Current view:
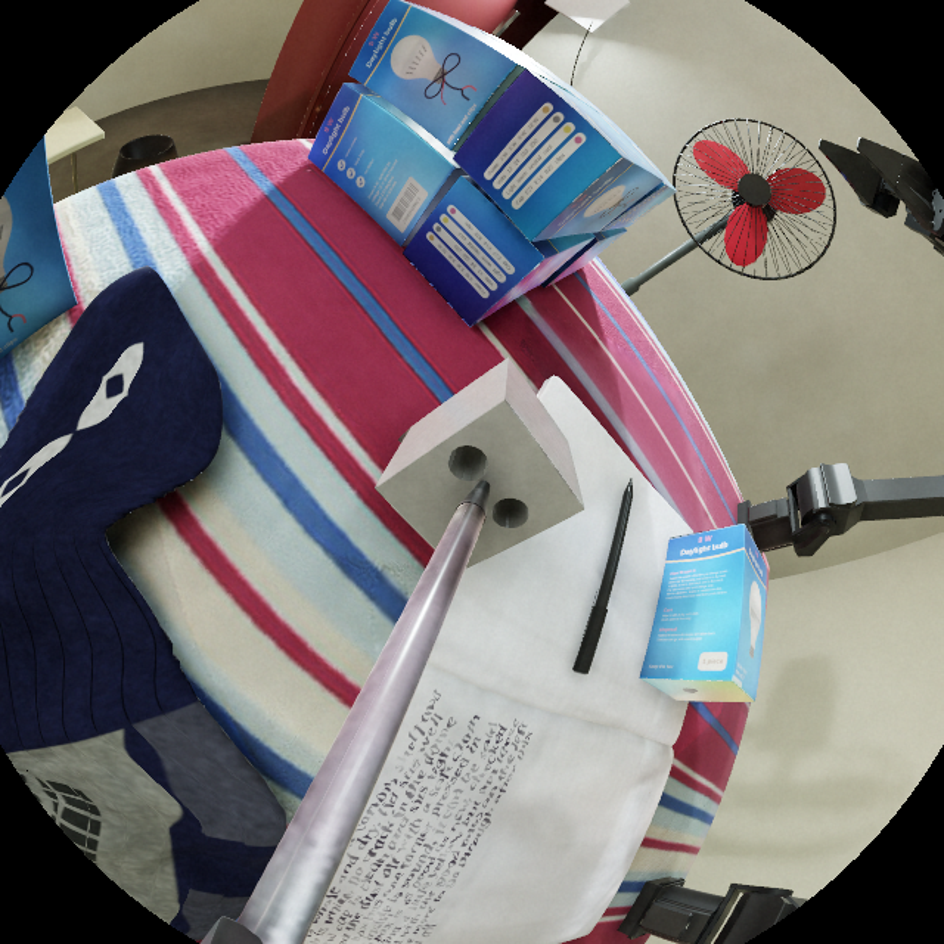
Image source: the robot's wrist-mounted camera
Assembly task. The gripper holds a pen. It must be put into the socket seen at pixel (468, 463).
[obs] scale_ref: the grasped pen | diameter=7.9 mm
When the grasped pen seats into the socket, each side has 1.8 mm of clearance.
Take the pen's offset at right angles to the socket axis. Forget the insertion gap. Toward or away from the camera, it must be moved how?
Toward the camera
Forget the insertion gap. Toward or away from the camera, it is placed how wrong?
Too far away from the camera
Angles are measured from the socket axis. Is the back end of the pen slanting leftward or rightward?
It slants leftward.
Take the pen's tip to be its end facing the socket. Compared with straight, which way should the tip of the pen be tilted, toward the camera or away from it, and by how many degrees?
Toward the camera, 4°
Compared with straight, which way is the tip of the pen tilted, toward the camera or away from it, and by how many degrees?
Away from the camera, 4°
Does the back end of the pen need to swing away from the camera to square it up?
Yes
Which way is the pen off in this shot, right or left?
It's off to the right.
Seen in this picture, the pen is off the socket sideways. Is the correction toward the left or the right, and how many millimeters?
Toward the left, 5.7 mm
